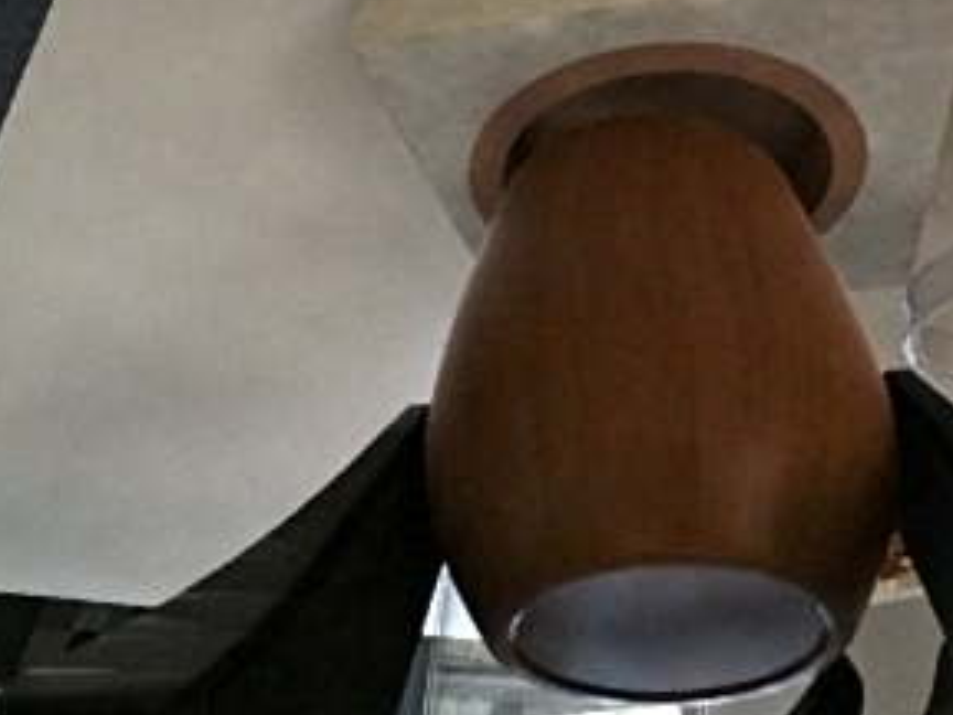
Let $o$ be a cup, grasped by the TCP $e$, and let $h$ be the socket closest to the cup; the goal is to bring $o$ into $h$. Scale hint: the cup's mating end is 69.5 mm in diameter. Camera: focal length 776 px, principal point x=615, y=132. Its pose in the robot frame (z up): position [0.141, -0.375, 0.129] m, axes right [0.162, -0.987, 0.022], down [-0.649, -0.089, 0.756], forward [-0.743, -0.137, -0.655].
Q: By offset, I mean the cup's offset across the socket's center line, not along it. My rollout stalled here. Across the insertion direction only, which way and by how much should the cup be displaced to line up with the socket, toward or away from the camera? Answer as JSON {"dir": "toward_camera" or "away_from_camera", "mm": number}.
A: {"dir": "toward_camera", "mm": 4}
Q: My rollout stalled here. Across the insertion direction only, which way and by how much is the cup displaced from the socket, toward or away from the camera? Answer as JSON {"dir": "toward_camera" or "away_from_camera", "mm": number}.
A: {"dir": "away_from_camera", "mm": 4}
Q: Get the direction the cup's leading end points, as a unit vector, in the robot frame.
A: [-0.21, -0.05, -0.98]
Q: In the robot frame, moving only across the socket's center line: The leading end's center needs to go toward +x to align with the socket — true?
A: Yes
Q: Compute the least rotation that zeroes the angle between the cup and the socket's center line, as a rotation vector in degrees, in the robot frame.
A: [3, -12, 0]
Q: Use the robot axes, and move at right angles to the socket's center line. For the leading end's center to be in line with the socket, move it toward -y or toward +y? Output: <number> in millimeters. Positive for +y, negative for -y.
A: -4
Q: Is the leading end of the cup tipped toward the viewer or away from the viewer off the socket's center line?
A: Away
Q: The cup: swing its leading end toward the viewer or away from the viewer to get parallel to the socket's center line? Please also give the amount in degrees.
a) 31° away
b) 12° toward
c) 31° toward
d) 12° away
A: b
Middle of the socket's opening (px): x=666, y=188
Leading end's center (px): x=646, y=231
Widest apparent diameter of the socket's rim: 332 px
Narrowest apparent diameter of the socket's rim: 200 px
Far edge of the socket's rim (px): x=671, y=272
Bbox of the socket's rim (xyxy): [501, 71, 833, 272]
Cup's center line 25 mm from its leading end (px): x=651, y=322
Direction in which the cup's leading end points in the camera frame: [-0.01, -0.60, 0.80]
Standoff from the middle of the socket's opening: 9 mm
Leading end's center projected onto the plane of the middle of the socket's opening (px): x=644, y=199
